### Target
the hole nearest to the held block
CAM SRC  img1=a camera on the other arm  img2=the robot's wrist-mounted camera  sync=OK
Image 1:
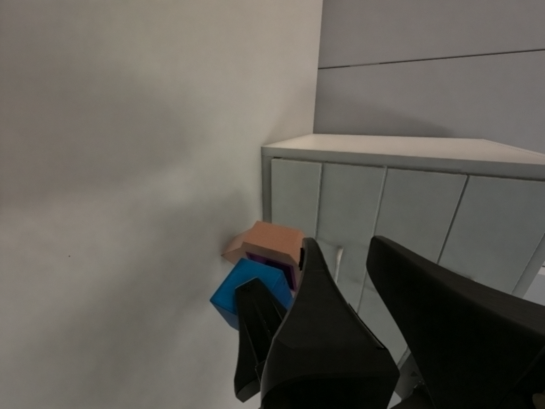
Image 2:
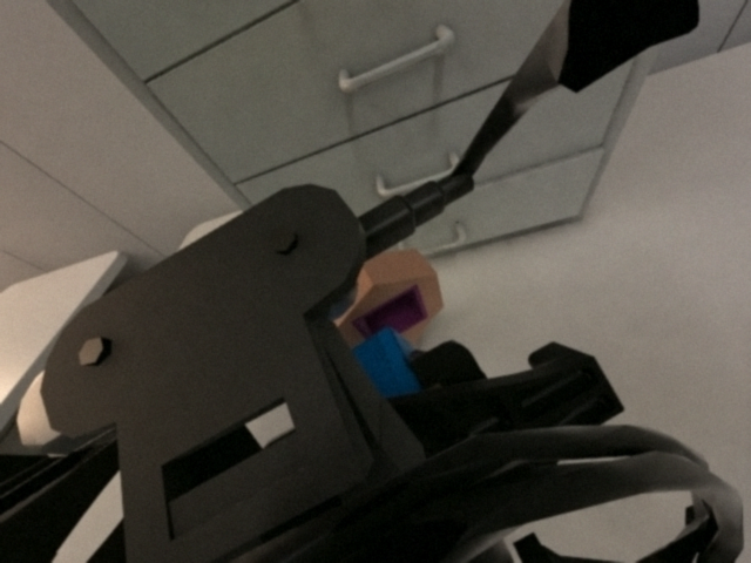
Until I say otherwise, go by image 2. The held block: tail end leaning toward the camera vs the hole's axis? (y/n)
No
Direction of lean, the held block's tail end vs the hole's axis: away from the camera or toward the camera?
Away
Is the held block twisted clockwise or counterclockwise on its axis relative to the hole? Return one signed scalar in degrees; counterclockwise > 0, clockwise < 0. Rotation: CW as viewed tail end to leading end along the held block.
+8
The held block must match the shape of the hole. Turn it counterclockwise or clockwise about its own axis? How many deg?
Clockwise, 8°
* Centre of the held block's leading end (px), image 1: (267, 278)
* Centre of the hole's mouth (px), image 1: (272, 272)
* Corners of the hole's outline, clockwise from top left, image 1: (248, 254), (289, 266), (294, 290), (257, 277)
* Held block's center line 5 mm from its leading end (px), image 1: (265, 282)
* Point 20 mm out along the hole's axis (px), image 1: (264, 288)
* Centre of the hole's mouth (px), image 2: (393, 319)
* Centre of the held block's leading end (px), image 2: (373, 350)
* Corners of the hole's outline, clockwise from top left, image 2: (356, 321), (413, 289), (424, 317), (376, 345)
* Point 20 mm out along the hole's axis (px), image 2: (404, 339)
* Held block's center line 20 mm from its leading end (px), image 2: (384, 375)
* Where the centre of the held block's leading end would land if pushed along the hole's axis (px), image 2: (363, 330)
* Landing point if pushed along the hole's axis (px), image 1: (275, 262)
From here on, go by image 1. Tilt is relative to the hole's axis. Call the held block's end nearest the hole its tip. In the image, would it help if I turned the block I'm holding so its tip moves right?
No
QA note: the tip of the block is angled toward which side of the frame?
Right
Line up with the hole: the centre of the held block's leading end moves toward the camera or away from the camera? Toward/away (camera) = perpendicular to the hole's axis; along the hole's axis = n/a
Away
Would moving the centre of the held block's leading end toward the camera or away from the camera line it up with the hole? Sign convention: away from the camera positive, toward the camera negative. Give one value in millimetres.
+26.2
